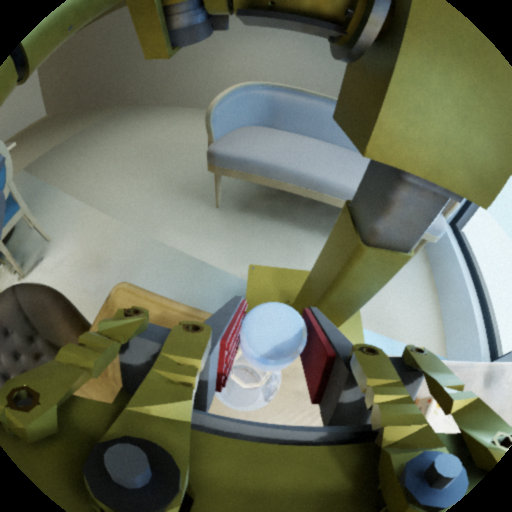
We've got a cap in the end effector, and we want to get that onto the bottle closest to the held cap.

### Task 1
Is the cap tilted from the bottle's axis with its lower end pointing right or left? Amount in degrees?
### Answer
right, 5 deg
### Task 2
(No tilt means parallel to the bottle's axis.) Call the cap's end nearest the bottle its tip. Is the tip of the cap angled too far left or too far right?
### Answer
Too far right
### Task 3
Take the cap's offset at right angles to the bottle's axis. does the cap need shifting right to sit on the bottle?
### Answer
no
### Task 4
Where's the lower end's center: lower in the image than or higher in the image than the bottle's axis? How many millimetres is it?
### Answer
higher, 9.6 mm
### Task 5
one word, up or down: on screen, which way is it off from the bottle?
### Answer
up
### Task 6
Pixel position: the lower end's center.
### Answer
[270, 343]
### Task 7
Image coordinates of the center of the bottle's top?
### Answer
[251, 365]
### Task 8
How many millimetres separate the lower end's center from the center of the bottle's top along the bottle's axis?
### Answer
Can't tell exactly when looking along the axis: about 11 to 25 mm. A side view would settle it.
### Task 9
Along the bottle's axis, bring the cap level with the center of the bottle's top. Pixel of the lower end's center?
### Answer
[265, 350]
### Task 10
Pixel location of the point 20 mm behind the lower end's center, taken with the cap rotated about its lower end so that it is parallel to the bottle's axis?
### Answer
[277, 332]
